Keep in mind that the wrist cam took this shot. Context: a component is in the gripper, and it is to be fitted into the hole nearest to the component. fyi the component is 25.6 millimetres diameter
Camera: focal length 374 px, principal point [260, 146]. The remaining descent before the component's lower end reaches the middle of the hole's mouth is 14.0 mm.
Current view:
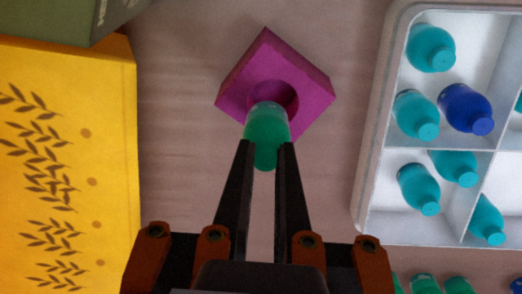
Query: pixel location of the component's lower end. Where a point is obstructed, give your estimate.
[267, 118]

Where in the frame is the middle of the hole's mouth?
[272, 104]

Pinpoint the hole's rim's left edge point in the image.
[246, 103]

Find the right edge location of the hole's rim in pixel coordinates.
[299, 104]

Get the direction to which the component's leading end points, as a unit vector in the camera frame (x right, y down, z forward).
[0.04, -0.57, 0.82]

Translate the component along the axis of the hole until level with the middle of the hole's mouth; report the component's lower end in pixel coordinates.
[267, 108]

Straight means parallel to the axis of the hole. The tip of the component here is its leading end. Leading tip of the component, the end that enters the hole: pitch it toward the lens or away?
Away

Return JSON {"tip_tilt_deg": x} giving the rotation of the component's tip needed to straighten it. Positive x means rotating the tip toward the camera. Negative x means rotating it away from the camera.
{"tip_tilt_deg": -4}

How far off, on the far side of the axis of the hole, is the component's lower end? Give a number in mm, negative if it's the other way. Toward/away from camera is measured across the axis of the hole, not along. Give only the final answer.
3

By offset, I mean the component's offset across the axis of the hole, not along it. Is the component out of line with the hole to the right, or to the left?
left

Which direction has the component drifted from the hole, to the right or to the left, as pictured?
It has drifted to the left.

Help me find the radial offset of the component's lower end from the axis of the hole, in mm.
4
